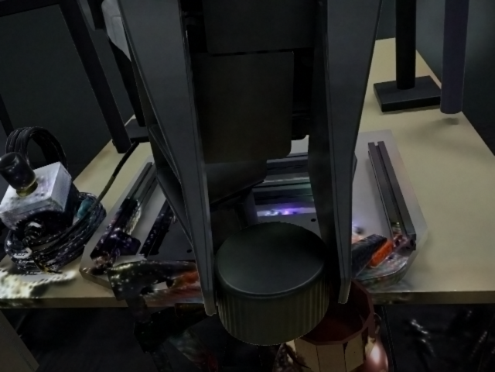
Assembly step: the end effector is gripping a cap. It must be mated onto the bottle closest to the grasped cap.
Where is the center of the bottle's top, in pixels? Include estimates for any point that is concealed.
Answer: [326, 306]
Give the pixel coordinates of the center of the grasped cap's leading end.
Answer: [274, 302]
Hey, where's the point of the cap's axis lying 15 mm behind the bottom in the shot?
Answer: [273, 268]
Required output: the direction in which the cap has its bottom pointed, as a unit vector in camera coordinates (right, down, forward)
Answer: [0.06, 0.87, 0.48]
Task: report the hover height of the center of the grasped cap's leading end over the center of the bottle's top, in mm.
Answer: 12 mm
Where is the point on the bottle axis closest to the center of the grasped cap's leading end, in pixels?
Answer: [323, 283]
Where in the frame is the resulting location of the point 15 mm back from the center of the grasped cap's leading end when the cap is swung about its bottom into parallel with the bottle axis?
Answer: [267, 270]
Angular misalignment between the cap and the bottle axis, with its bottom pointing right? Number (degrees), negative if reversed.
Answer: -7
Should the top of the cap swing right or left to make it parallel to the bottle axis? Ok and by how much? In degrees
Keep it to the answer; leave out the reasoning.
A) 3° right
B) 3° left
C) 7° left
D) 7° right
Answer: C
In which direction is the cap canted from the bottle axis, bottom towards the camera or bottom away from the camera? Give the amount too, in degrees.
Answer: towards, 2°
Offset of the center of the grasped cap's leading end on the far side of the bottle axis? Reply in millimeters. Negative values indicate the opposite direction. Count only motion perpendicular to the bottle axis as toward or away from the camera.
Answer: -6
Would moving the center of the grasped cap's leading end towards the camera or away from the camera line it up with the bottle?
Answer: away
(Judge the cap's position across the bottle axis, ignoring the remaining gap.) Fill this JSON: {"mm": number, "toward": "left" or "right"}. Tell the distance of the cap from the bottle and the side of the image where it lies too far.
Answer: {"mm": 18, "toward": "left"}
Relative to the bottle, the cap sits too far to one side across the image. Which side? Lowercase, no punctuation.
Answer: left
